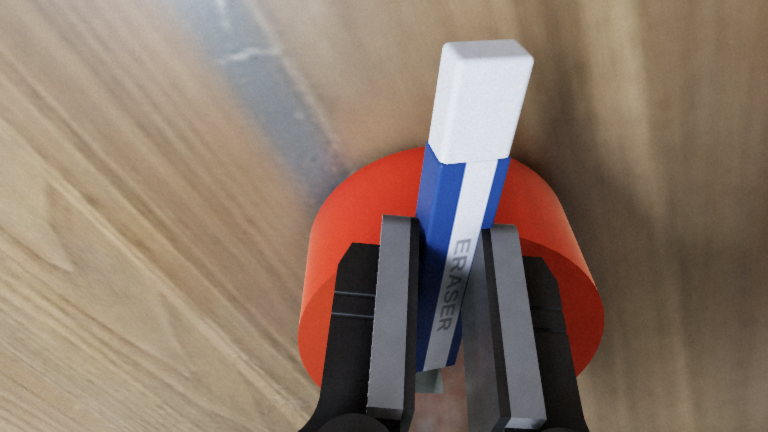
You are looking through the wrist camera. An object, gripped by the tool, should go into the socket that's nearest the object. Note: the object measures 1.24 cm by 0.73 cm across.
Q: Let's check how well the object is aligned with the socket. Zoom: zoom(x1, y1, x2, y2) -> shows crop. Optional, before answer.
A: zoom(340, 222, 550, 432)
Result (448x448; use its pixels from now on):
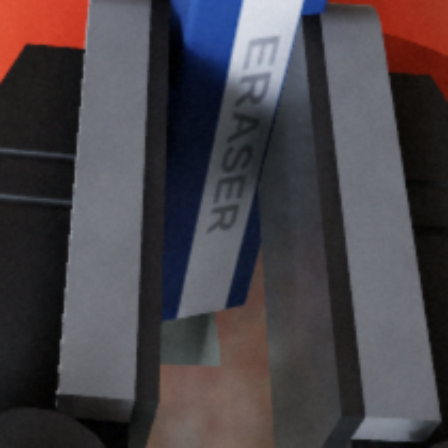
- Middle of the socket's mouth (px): [158, 332]
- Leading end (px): [181, 289]
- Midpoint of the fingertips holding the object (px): [217, 119]
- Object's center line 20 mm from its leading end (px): [206, 168]
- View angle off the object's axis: 35.7°
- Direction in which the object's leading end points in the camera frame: [-0.07, 0.75, 0.66]
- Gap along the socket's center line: 7.8 mm
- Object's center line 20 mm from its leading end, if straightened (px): [207, 162]
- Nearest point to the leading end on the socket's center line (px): [166, 288]
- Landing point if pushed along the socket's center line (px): [172, 332]
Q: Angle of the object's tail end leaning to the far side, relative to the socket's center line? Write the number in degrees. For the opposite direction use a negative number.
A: -2.2
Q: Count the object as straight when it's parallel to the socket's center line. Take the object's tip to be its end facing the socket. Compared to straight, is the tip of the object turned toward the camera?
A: No
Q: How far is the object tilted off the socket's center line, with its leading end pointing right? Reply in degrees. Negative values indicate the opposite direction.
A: 0.0
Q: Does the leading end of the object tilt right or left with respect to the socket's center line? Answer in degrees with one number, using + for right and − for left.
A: 0.0
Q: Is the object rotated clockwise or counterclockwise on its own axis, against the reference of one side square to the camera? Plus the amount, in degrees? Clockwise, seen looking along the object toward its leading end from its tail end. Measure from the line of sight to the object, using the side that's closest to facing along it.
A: 28.4° counterclockwise
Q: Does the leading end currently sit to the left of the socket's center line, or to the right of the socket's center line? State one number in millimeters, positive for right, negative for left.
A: 1.5
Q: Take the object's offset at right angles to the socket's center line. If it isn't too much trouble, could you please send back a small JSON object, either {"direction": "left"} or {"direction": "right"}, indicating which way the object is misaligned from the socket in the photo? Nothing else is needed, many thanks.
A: {"direction": "right"}
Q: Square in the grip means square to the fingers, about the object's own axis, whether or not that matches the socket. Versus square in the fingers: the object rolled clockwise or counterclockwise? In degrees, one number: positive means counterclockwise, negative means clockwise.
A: 17.4
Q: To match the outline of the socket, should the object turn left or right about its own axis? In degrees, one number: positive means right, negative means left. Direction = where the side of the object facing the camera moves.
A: -14.9
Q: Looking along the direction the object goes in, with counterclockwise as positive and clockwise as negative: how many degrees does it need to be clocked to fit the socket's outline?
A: -14.9°
